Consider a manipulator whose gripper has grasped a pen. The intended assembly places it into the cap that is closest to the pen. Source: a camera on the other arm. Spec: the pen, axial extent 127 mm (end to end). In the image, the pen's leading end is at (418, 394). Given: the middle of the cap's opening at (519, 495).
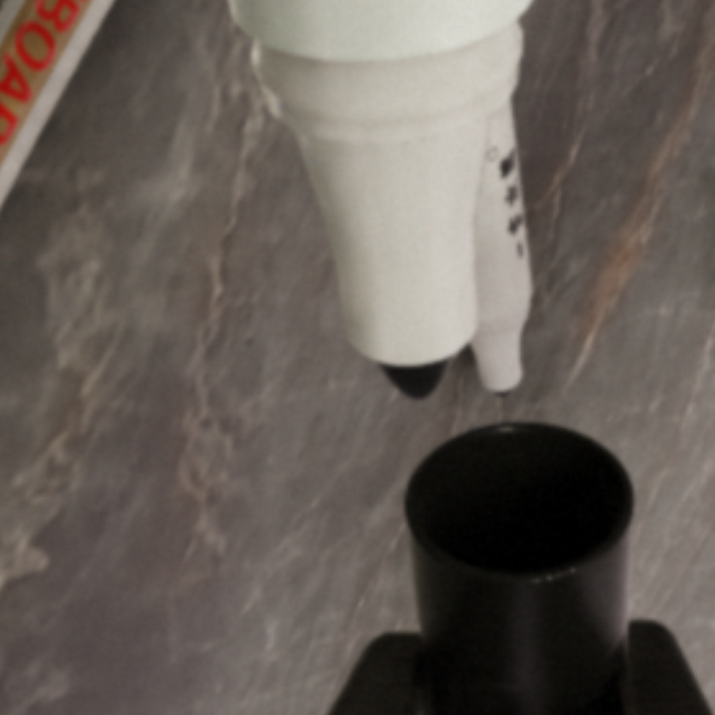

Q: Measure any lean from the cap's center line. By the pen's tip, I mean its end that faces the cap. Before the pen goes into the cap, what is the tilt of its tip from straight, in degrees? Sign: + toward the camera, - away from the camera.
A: -2°
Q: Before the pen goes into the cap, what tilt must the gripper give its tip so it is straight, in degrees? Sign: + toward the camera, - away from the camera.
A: +2°
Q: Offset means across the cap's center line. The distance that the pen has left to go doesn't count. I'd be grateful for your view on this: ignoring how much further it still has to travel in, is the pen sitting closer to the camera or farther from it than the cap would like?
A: closer
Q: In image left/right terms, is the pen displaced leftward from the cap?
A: Yes
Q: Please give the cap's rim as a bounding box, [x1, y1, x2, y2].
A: [419, 430, 619, 568]
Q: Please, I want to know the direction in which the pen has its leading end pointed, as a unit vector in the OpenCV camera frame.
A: [0.03, 0.89, 0.46]
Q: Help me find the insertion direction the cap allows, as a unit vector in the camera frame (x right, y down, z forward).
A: [0.03, 0.90, 0.44]
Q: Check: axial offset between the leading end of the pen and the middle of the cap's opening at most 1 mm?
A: no
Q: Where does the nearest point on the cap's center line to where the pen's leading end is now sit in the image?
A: (514, 350)
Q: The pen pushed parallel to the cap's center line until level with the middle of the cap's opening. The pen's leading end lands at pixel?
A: (432, 540)
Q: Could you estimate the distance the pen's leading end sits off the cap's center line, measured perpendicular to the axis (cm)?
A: 0.6 cm
